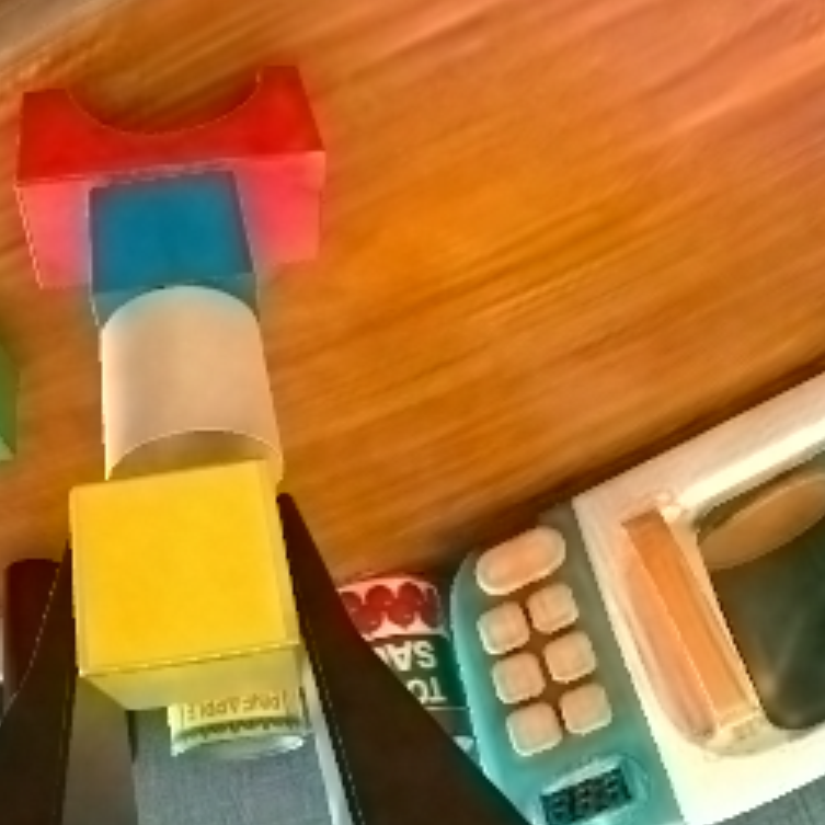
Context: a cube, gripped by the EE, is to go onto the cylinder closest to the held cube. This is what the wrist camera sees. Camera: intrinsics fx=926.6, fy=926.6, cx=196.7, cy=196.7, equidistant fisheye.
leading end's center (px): (183, 507)
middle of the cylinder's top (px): (195, 480)
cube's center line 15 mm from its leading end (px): (194, 598)
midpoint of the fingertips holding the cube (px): (193, 533)
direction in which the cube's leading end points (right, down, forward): [-0.12, -0.74, 0.66]
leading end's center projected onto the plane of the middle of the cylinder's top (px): (179, 473)
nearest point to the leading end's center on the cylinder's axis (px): (199, 513)

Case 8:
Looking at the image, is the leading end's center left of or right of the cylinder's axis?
left

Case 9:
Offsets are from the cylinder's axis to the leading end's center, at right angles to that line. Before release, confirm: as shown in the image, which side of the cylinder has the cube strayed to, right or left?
Left

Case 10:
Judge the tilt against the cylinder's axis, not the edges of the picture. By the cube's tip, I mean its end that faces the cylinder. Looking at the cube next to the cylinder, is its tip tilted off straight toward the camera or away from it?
Its tip is tilted off toward the camera.

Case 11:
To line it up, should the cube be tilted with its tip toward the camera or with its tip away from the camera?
Tilt it 7° with its tip away from the camera.

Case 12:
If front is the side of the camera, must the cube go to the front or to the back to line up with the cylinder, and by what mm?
To the back, 3 mm.

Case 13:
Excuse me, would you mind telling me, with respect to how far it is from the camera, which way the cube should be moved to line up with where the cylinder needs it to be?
Farther from the camera

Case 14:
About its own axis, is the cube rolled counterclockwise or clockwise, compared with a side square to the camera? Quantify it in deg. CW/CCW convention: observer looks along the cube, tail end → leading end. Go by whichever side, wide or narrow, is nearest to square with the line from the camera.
6° counterclockwise
